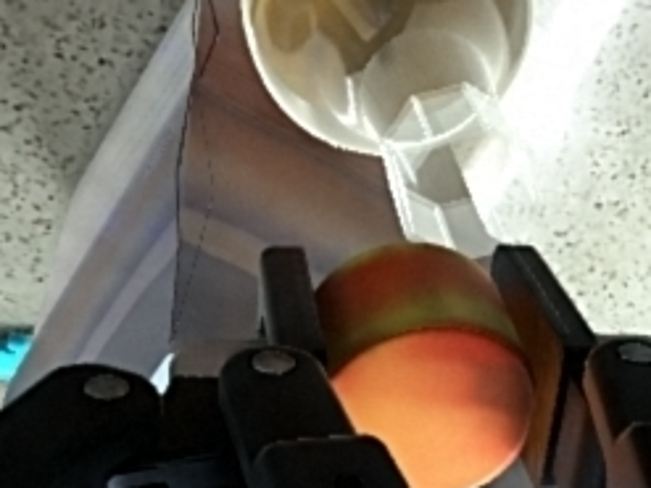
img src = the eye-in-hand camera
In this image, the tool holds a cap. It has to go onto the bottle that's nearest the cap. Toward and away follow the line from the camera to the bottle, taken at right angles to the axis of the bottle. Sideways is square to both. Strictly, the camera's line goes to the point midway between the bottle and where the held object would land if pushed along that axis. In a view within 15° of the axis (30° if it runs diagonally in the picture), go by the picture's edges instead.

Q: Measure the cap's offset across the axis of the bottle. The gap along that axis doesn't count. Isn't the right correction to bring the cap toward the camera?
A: Yes

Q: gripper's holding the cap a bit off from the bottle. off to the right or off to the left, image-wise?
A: to the left

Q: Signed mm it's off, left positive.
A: 16.7 mm
